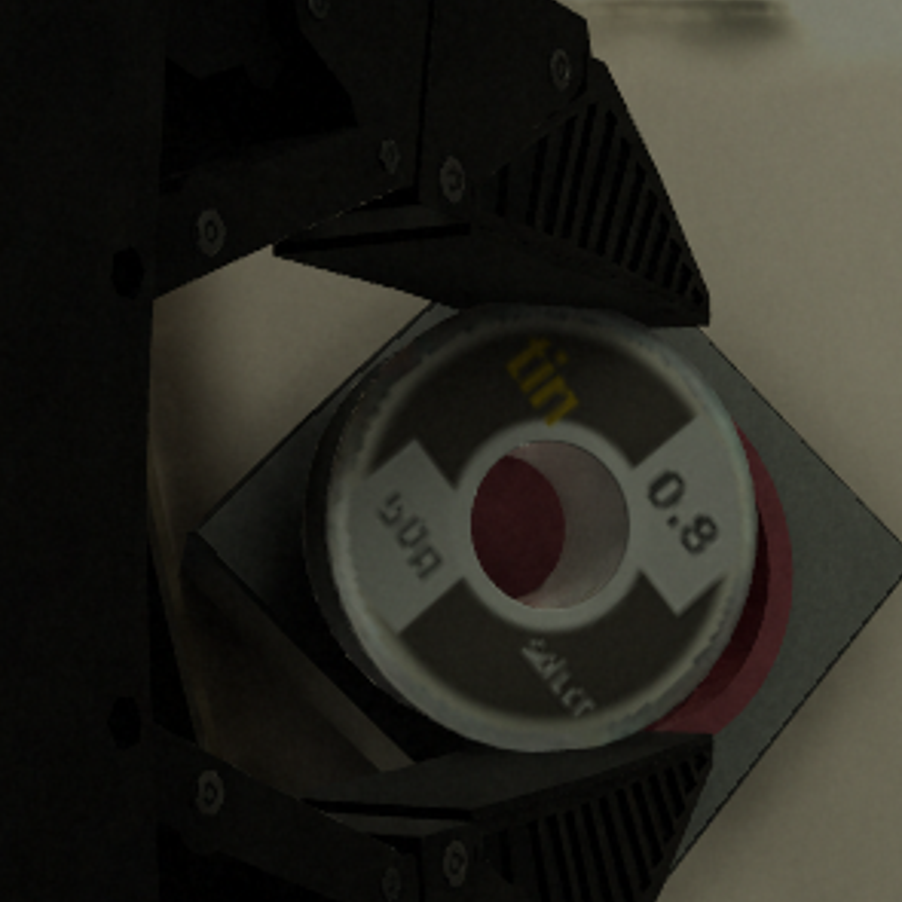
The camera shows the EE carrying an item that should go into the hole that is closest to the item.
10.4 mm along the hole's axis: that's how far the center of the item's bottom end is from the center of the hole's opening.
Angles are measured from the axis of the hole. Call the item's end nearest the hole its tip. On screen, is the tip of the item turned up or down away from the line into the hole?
up
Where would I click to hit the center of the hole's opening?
(598, 550)
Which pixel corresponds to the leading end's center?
(495, 527)
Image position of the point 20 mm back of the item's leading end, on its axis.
(530, 529)
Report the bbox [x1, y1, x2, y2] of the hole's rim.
[415, 368, 768, 739]
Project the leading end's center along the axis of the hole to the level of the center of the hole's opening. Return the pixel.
(478, 544)
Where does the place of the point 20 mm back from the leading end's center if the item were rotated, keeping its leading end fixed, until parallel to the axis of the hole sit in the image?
(532, 491)
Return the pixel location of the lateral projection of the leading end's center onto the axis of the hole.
(619, 534)
